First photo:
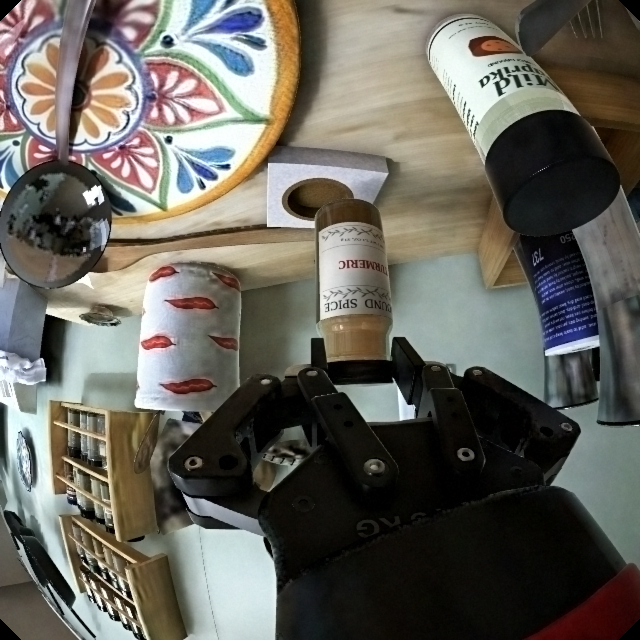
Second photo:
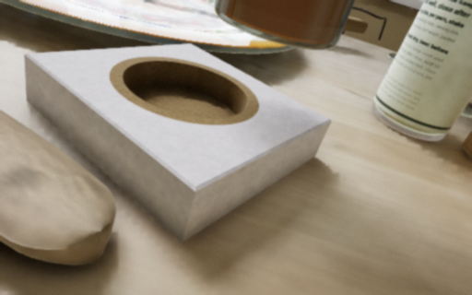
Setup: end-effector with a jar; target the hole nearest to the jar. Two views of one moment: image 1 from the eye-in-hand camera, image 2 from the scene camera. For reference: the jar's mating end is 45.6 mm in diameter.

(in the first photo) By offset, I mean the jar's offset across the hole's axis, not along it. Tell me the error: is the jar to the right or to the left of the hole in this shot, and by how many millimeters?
To the right, 20.9 millimeters
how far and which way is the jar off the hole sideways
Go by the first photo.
20.9 mm right
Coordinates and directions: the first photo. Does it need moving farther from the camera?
Yes.
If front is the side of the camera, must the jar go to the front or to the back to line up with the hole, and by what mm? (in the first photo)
To the back, 15.9 mm.
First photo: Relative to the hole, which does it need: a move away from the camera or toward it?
away
